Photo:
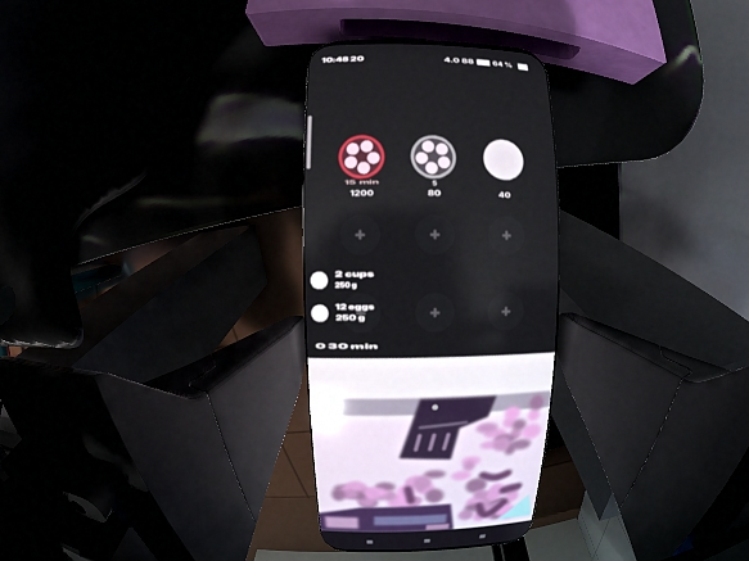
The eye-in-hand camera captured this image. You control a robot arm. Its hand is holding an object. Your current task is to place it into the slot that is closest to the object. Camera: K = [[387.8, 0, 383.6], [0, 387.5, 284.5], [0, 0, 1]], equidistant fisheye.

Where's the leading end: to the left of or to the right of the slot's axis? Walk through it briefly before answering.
Leading end at (429, 44), slot at (463, 34)
Gap along the axis ≈ 2.2 mm
Pushed straight in, it lands at (429, 38)
Its miss has a component of 33.9 px to the left
Scale that way ≈ 3.31 px/mm
Offset = 33.9 / 3.31 = 10.2 mm
Answer: left
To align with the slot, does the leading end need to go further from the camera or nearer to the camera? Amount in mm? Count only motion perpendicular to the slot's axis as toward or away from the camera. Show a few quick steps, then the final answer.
Leading end at (429, 44), slot at (463, 34)
Gap along the axis ≈ 2.2 mm
Pushed straight in, it lands at (429, 38)
Its miss has a component of 5.0 px further from the camera
Scale that way ≈ 1.68 px/mm
Offset = 5.0 / 1.68 = 3.0 mm
Answer: nearer, 3.0 mm
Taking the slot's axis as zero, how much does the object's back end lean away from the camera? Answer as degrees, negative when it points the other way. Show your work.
If it were straight, the object would be seen about 58° from end-on
It's seen about 58° from end-on
Its back end leans 58 - 58 = 0°
Answer: 0
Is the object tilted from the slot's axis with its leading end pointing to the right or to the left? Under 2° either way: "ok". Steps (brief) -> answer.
Leading end at (429, 44)
50 mm back along its center line: (434, 200)
If it were straight, that would be at (425, 200)
The difference has a component of 9.8 px to the right
At about 3.61 px/mm, that's 9.8 / 3.61 = 2.7 mm
Its back end leans asin(2.7 / 50) = 3° that way, so its leading end points to the left
Answer: left
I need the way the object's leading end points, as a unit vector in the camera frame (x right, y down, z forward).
[-0.01, -1.00, -0.07]
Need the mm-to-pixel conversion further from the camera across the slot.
1.7
